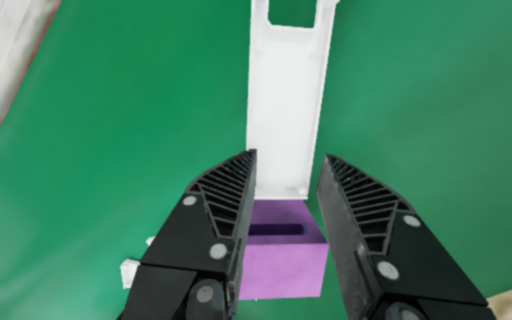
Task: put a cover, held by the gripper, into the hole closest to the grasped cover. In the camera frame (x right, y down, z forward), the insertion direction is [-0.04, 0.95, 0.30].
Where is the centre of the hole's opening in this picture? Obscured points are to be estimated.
(273, 229)
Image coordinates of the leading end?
(276, 195)
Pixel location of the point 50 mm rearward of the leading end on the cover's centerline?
(284, 108)
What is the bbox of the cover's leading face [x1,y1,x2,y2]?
[244, 191, 307, 199]
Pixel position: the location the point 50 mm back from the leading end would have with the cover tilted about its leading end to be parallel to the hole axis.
(283, 108)
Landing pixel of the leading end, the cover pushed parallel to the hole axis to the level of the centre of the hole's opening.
(273, 229)
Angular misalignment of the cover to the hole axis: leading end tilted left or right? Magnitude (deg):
left, 1 deg
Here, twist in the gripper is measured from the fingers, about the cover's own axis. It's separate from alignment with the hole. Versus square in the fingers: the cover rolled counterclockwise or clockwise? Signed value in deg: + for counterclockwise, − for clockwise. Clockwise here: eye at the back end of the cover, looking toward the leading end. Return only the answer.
11
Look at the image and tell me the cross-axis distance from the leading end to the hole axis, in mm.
0.1 mm
